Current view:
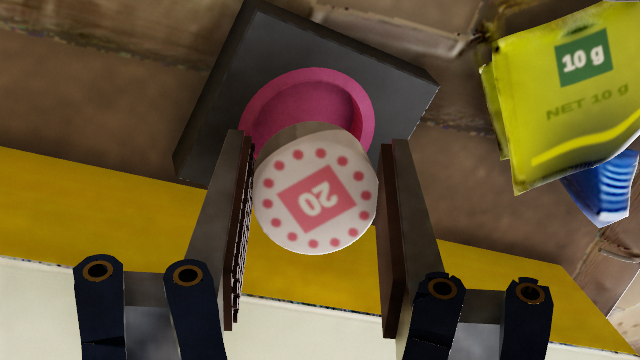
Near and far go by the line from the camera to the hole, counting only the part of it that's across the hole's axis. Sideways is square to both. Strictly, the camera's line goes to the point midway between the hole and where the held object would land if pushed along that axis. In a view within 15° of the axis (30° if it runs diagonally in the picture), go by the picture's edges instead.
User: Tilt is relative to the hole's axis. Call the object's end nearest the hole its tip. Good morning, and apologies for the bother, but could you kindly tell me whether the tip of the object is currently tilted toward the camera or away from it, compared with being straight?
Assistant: Away
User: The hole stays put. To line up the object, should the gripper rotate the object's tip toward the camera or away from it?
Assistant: Rotate the tip 12.7° toward the camera.
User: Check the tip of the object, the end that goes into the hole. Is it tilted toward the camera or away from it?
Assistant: Away from it
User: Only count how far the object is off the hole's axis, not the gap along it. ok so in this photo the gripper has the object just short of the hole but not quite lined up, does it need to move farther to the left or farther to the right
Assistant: farther to the right
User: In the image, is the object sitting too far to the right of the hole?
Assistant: No
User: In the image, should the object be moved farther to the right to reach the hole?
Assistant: Yes
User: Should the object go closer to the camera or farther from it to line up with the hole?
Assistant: Closer
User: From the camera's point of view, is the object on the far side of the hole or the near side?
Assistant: The far side
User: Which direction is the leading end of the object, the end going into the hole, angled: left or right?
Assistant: right
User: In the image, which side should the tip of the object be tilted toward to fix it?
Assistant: Left
